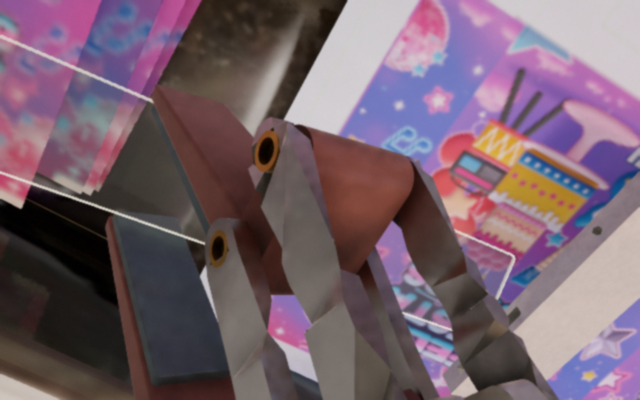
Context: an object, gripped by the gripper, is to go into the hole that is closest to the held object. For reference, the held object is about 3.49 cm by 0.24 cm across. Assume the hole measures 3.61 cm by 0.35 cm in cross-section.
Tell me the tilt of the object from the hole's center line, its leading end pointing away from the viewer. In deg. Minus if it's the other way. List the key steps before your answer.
Leading end at [497, 298]
50 mm back along its center line: [385, 254]
If it were straight, that would be at [393, 262]
The difference has a component of 11.1 px away from the viewer
At about 1.73 px/mm, that's 11.1 / 1.73 = 6.4 mm
Its rear end leans asin(6.4 / 50) = 7° that way, so its leading end points toward the viewer
Answer: -7
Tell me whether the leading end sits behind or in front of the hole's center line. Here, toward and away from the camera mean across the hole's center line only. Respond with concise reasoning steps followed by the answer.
Leading end at [497, 298], hole at [487, 341]
Gap along the axis ≈ 3.2 mm
Pushed straight in, it lands at [503, 299]
Its miss has a component of 5.2 px toward the viewer
Scale that way ≈ 2.14 px/mm
Offset = 5.2 / 2.14 = 2.4 mm
Answer: In front
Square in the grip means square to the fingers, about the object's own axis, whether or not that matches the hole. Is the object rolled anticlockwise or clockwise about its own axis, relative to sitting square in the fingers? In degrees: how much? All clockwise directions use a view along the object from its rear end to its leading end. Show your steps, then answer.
Across its leading end, its midline runs from [479, 339] to [515, 255]
Square in the fingers, that would run from [470, 329] to [526, 264]
So it's rolled about 23° anticlockwise
Answer: 23° anticlockwise
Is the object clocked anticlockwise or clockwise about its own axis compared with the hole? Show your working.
Across its leading end, its midline runs from [479, 339] to [515, 255]
Matched to the hole, that would run from [470, 328] to [527, 264]
So it's rolled about 24° anticlockwise
Answer: Anticlockwise
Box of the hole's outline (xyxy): [457, 306, 520, 373]
